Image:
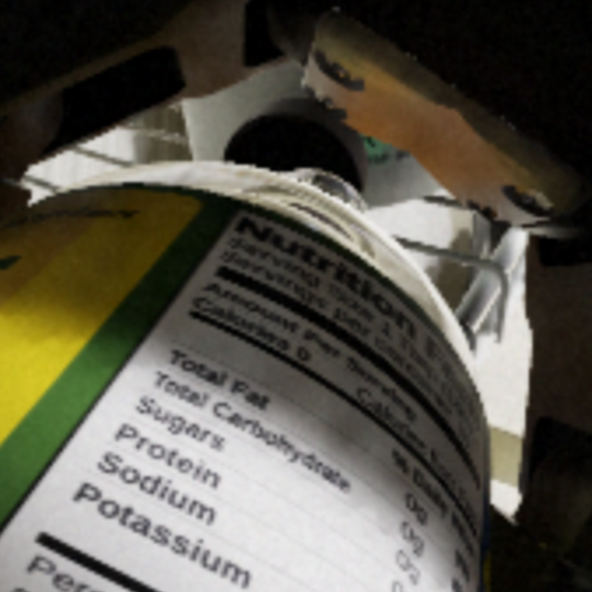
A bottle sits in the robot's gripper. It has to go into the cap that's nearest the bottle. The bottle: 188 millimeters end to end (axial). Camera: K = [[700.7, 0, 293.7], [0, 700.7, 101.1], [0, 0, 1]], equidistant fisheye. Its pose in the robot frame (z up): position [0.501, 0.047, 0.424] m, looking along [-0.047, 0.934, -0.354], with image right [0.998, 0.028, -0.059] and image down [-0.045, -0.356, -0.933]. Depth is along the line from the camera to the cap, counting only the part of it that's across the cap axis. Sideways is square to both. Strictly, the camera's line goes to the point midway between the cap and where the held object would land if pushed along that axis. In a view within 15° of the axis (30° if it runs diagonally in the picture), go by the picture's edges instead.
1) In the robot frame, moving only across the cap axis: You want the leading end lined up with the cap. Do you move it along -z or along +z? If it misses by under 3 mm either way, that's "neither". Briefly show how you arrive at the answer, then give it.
Move right ≈ -8.5 mm, along [0.84, -0.23, -0.49]
Move to the far side ≈ -3.2 mm, along [-0.47, 0.12, -0.87]
z: -8.5 × -0.49 + -3.2 × -0.87 = 6.9 mm
Final answer: +z
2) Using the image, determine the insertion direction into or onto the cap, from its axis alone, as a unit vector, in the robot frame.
[0.26, 0.97, 0.00]
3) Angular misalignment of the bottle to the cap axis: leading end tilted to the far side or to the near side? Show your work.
If it were straight, the bottle would be seen about 35° from end-on
It's seen about 27° from end-on
Its back end leans 35 - 27 = 8° to the near side, so its leading end points to the far side
Final answer: Far side
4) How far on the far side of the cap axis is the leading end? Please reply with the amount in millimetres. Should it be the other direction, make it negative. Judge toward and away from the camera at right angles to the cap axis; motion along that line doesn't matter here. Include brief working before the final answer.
Leading end at (311, 224), cap at (289, 181)
Gap along the axis ≈ 4.8 mm
Pushed straight in, it lands at (317, 213)
Its miss has a component of 13.0 px to the far side
Scale that way ≈ 4.05 px/mm
Offset = 13.0 / 4.05 = 3.2 mm
Final answer: 3.2
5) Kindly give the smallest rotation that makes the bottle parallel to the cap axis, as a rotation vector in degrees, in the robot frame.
[6, -2, -3]
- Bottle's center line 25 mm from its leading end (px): (280, 284)
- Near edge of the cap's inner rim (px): (317, 129)
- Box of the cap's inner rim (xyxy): [227, 120, 352, 238]
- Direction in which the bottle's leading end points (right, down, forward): [0.24, -0.25, 0.94]
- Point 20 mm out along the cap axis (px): (256, 230)
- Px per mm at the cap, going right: 4.9
